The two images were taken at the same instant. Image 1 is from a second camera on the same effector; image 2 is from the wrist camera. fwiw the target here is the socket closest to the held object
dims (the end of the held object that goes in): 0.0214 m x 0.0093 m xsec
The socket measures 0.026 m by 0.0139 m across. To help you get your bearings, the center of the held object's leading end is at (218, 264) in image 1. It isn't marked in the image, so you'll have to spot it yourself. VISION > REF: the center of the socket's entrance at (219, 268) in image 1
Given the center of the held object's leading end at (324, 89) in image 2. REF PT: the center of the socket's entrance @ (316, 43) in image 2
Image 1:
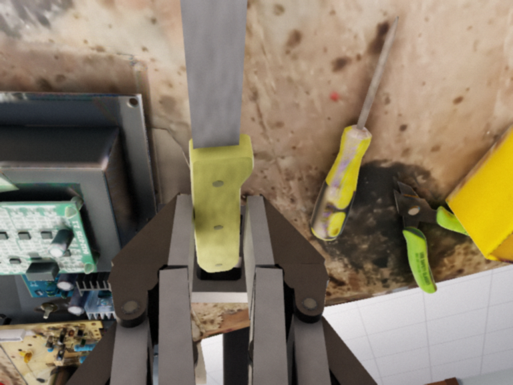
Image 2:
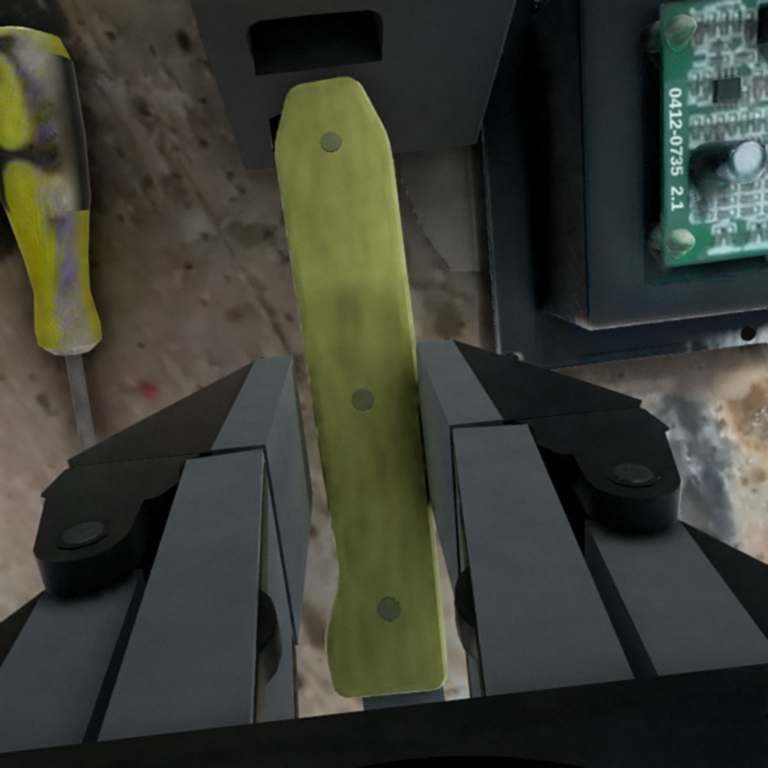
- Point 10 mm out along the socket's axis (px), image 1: (219, 264)
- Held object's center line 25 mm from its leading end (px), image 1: (218, 247)
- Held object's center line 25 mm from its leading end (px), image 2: (340, 215)
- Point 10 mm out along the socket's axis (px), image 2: (322, 86)
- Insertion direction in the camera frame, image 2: [-0.15, -0.96, 0.23]
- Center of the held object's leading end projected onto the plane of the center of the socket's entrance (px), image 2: (317, 42)
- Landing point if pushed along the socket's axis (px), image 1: (219, 268)
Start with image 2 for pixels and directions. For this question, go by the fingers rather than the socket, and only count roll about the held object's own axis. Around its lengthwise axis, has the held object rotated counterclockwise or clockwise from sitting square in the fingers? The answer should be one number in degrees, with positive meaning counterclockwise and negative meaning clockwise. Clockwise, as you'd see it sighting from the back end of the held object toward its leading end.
6
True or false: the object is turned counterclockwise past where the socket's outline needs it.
True
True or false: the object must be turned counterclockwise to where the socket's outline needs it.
False
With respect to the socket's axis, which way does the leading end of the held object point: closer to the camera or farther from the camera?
Closer
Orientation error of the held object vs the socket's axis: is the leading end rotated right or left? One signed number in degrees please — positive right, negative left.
1
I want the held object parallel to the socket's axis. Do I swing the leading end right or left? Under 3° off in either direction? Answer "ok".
ok
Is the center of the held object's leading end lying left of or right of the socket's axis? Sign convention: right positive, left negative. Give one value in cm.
0.02
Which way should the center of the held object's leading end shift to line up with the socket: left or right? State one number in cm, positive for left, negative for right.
0.02
